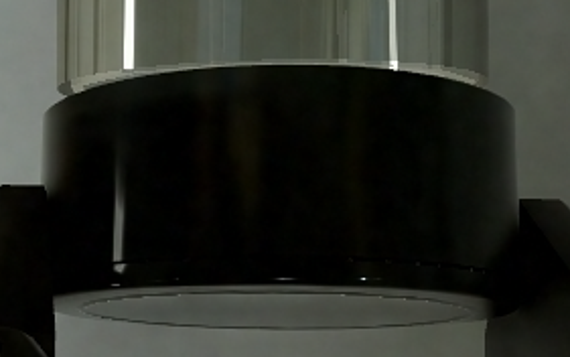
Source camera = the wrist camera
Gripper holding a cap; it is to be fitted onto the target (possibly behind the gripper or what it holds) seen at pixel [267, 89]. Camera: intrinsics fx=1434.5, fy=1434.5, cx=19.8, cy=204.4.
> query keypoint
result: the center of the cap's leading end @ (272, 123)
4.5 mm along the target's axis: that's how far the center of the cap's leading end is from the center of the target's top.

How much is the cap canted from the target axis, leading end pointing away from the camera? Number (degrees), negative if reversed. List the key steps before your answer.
If it were straight, the cap would be seen about 85° from end-on
It's seen about 77° from end-on
Its back end leans 85 - 77 = 8° toward the camera, so its leading end points away from the camera
Answer: 8

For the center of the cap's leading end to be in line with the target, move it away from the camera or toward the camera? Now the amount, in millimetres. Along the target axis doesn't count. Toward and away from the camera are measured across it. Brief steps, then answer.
Leading end at (272, 123), target at (267, 89)
Gap along the axis ≈ 4.5 mm
Pushed straight on, it lands at (271, 85)
Its miss has a component of 3.9 px toward the camera
Scale that way ≈ 0.99 px/mm
Offset = 3.9 / 0.99 = 3.9 mm
Answer: Away, 3.9 mm

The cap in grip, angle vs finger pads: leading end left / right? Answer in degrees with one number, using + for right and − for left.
0
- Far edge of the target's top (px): (268, 110)
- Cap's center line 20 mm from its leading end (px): (272, 293)
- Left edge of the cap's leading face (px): (44, 126)
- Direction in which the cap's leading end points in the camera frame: [0.03, -0.99, 0.17]
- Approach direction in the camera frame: [0.00, -1.00, 0.04]
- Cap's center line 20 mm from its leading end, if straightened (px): (273, 294)
